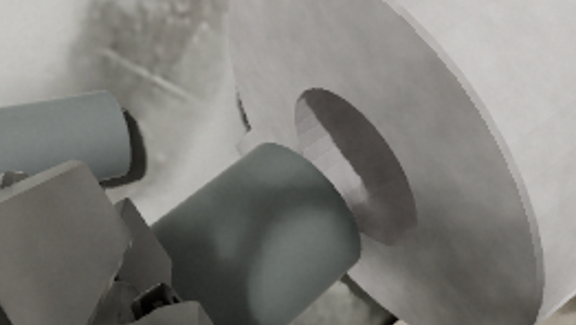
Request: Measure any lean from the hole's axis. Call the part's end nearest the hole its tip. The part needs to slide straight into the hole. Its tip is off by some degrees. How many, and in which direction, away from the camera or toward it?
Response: 6 degrees, away from the camera.

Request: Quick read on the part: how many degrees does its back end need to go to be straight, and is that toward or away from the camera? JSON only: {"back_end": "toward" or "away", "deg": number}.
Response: {"back_end": "away", "deg": 6}

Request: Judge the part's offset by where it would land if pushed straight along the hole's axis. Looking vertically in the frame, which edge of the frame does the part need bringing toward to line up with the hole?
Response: The top edge

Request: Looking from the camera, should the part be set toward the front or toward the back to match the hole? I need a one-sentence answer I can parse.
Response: It should be set toward the front.

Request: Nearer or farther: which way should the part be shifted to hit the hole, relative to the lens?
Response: Nearer

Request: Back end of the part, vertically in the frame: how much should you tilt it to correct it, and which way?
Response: 5°, up

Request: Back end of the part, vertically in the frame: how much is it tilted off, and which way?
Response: 5°, down

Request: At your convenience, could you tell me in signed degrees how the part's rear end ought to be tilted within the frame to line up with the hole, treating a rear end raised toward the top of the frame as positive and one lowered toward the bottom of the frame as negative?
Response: +5°
